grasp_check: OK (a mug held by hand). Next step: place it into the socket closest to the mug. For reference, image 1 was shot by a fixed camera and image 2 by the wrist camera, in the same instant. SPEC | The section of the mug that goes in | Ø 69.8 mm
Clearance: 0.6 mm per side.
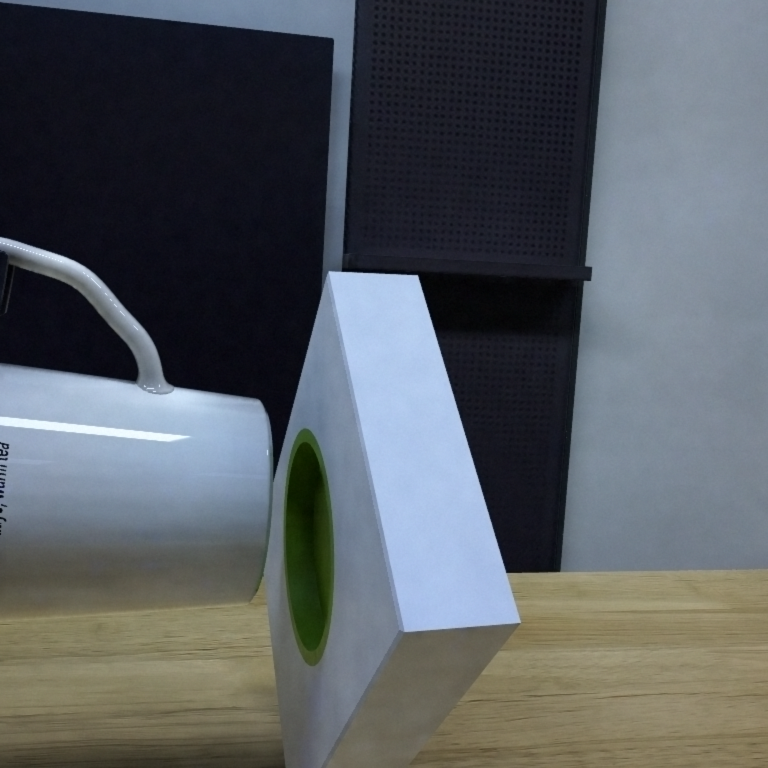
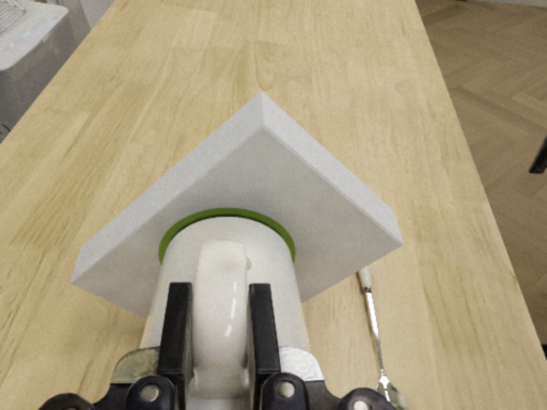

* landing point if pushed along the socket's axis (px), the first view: (307, 498)
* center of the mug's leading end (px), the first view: (255, 500)
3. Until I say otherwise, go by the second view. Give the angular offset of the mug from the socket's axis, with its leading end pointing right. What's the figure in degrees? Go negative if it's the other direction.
1
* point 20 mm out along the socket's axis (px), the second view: (227, 284)
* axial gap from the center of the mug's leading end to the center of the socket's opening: 18.0 mm
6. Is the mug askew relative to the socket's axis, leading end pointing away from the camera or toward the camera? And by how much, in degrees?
away, 4 degrees
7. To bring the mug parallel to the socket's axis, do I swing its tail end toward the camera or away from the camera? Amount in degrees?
away, 4 degrees
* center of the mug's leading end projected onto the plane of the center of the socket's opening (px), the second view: (228, 238)
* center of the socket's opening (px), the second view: (227, 257)
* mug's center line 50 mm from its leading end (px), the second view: (226, 339)
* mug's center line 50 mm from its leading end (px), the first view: (99, 494)
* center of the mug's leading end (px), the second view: (228, 262)
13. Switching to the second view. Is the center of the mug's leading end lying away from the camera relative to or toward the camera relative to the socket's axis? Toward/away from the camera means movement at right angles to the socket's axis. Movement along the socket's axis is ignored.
toward
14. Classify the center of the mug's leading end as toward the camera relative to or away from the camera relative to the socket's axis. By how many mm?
toward, 16.4 mm
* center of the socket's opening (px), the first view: (305, 544)
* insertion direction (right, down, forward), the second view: [-0.06, -0.68, 0.73]
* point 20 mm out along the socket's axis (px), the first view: (247, 547)
